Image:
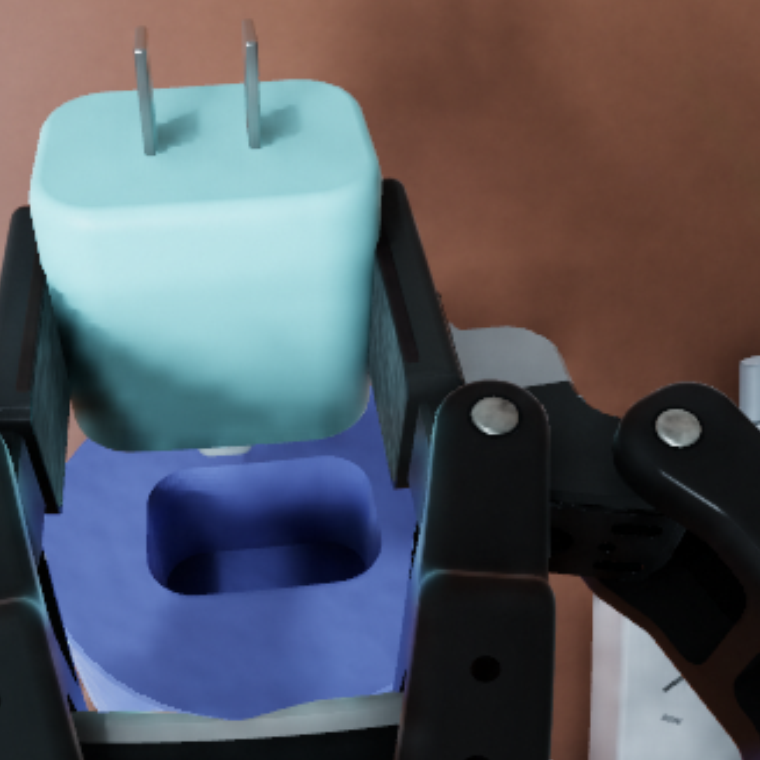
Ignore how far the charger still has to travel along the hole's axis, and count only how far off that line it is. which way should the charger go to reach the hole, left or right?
right
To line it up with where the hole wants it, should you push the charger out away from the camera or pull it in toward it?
Push out
